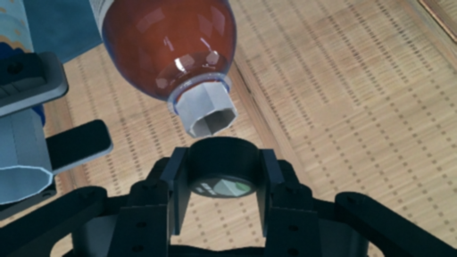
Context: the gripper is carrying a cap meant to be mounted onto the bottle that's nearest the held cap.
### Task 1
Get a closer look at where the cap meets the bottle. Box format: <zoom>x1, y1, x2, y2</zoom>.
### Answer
<zoom>130, 70, 280, 220</zoom>
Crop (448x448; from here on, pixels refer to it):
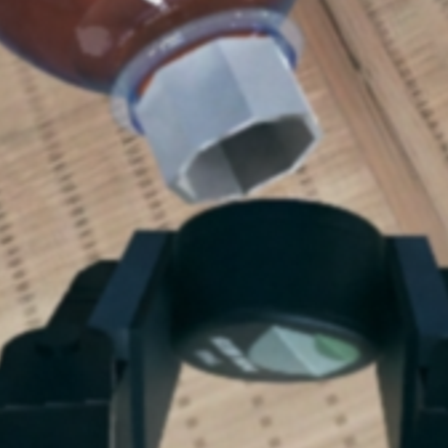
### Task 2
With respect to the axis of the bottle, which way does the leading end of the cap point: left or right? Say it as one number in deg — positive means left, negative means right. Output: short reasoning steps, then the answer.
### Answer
Leading end at x=279, y=243
10 mm back along its center line: x=278, y=307
If it were straight, that would be at x=307, y=303
The difference has a component of 28.1 px left
At about 7.06 px/mm, that's 28.1 / 7.06 = 4.0 mm
Its tail end leans asin(4.0 / 10) = 24° that way, so its leading end points right
Answer: -24
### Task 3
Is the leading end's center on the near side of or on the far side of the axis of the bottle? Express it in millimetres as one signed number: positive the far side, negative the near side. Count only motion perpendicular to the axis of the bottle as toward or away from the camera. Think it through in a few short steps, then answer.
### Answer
Leading end at x=279, y=243, bottle at x=248, y=160
Gap along the axis ≈ 13.3 mm
Pushed straight on, it lands at x=245, y=168
Its miss has a component of 5.4 px to the far side
Scale that way ≈ 2.73 px/mm
Offset = 5.4 / 2.73 = 2.0 mm
Answer: 2.0
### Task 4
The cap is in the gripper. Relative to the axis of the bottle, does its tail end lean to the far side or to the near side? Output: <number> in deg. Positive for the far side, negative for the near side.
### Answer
-7
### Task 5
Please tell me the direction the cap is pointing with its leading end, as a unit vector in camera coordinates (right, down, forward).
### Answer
[0.01, -0.88, 0.47]
